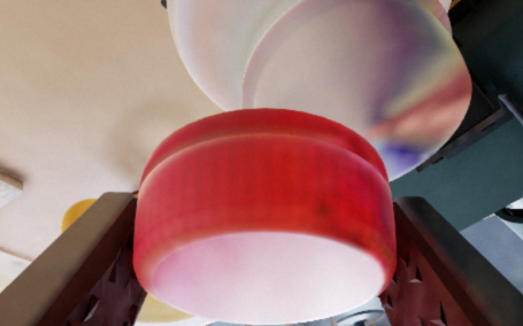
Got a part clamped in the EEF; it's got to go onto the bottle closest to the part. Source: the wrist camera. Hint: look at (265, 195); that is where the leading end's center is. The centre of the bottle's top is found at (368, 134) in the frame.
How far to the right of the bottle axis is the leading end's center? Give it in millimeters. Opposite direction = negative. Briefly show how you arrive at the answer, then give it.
Leading end at (265, 195), bottle at (368, 134)
Gap along the axis ≈ 5.0 mm
Pushed straight on, it lands at (259, 173)
Its miss has a component of 115.1 px to the left
Scale that way ≈ 5.74 px/mm
Offset = 115.1 / 5.74 = 20.1 mm
Final answer: -20.1

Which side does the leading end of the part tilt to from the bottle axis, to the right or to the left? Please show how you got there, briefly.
Leading end at (265, 195)
10 mm back along its center line: (265, 246)
If it were straight, that would be at (278, 245)
The difference has a component of 11.9 px to the left
At about 6.13 px/mm, that's 11.9 / 6.13 = 1.9 mm
Its rear end leans asin(1.9 / 10) = 11° that way, so its leading end points to the right
Final answer: right

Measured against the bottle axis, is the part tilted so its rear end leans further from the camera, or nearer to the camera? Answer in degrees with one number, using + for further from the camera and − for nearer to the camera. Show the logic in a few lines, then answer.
Leading end at (265, 195)
10 mm back along its center line: (265, 246)
If it were straight, that would be at (278, 245)
The difference has a component of 2.0 px nearer to the camera
At about 3.01 px/mm, that's 2.0 / 3.01 = 0.7 mm
Its rear end leans asin(0.7 / 10) = 4° that way, so its leading end points further from the camera
Final answer: -4

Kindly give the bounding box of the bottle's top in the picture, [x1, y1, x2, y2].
[266, 41, 472, 196]

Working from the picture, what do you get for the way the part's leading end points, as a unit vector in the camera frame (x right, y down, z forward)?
[-0.01, -0.85, 0.52]

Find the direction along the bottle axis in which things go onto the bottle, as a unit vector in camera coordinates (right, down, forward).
[-0.21, -0.84, 0.50]

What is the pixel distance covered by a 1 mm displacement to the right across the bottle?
6.0
